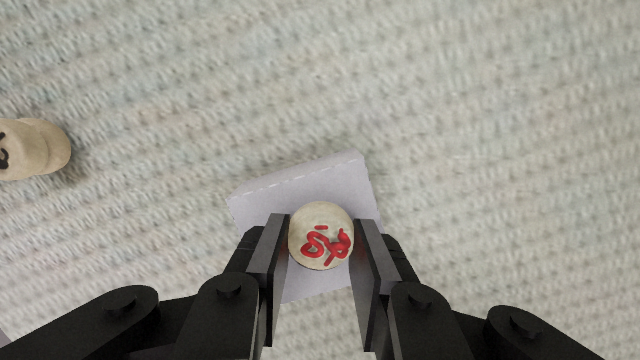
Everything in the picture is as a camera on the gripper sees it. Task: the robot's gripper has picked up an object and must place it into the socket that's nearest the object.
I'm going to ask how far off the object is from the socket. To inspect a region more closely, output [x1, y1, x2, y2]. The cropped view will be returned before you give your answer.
[230, 140, 400, 310]
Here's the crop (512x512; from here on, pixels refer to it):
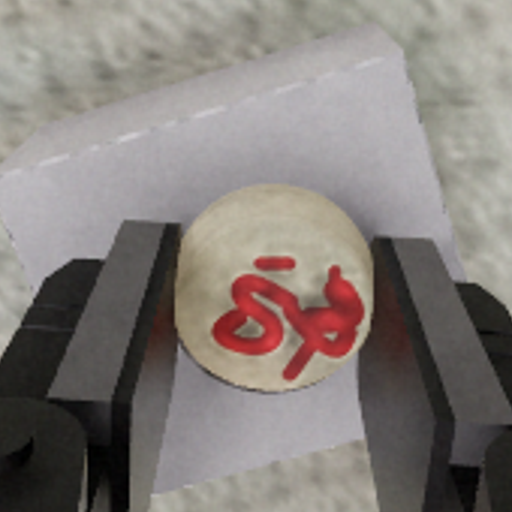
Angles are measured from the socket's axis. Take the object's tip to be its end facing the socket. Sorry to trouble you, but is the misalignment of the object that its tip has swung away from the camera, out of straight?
No
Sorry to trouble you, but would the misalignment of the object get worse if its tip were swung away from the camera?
No
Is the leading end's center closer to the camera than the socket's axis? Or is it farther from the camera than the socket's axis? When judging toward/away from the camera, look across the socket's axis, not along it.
Closer
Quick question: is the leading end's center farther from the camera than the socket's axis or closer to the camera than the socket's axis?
Closer
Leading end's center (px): (273, 264)
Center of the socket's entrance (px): (269, 301)
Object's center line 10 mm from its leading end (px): (273, 307)
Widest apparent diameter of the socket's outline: 207 px
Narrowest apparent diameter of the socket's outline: 189 px
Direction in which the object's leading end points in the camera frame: [0.00, -0.35, 0.94]
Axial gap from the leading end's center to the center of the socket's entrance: 1.7 mm
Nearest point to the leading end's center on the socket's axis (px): (269, 307)
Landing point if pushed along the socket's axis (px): (273, 258)
